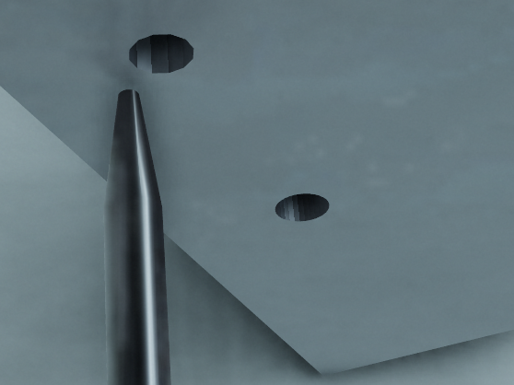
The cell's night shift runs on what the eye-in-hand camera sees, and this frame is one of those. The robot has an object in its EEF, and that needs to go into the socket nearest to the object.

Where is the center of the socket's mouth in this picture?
[161, 54]
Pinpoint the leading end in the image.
[128, 95]
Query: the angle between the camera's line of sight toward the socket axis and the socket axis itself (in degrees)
53°
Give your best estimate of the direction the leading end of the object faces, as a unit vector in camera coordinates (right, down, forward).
[-0.03, -0.80, 0.59]
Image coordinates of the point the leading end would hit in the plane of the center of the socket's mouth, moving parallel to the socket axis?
[128, 82]
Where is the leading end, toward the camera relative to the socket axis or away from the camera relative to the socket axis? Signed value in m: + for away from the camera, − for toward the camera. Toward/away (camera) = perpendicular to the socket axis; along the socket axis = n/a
0.0038
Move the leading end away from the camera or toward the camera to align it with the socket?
Toward
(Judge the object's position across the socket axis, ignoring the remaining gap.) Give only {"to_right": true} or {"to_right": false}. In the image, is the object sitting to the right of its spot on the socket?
{"to_right": false}
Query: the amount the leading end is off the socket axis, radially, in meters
0.0047 m
